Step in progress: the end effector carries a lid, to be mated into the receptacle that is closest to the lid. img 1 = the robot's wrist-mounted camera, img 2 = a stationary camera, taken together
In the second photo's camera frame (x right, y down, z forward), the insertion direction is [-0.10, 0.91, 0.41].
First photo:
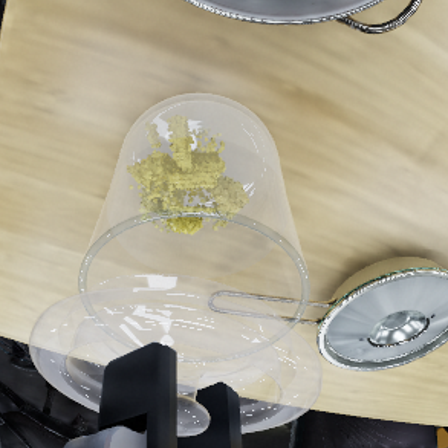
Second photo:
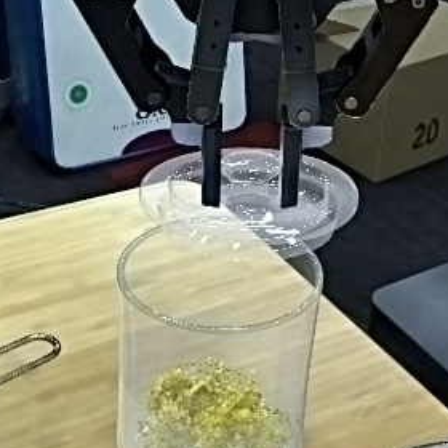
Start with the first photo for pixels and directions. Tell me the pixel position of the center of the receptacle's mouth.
(193, 302)
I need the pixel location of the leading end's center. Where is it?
(179, 339)
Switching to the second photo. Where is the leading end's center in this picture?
(248, 225)
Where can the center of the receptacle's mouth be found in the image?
(221, 268)
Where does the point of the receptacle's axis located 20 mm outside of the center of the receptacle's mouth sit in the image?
(223, 227)
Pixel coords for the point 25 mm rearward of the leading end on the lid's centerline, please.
(250, 168)
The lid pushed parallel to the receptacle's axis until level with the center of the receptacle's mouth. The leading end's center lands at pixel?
(244, 273)
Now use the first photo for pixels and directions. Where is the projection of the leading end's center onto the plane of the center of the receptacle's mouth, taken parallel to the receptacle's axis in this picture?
(183, 284)
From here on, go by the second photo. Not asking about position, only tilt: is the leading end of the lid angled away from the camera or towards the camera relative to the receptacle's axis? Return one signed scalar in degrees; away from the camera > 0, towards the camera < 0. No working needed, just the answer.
-8
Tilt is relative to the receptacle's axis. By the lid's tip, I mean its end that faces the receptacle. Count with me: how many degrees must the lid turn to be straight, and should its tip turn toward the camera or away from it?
8 degrees, away from the camera.
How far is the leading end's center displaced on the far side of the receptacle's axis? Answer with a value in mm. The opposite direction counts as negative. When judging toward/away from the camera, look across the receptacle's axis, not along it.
-2.9
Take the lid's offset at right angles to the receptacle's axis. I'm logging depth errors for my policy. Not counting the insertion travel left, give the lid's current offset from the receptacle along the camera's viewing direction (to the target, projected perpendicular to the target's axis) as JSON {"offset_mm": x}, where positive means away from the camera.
{"offset_mm": -2.9}
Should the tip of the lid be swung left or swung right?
It should be swung left.
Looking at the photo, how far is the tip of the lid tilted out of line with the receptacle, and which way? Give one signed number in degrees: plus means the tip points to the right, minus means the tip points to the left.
2°
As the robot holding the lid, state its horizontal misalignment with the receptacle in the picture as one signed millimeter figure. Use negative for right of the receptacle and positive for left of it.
-10.0 mm
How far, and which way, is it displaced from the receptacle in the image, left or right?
10.0 mm right
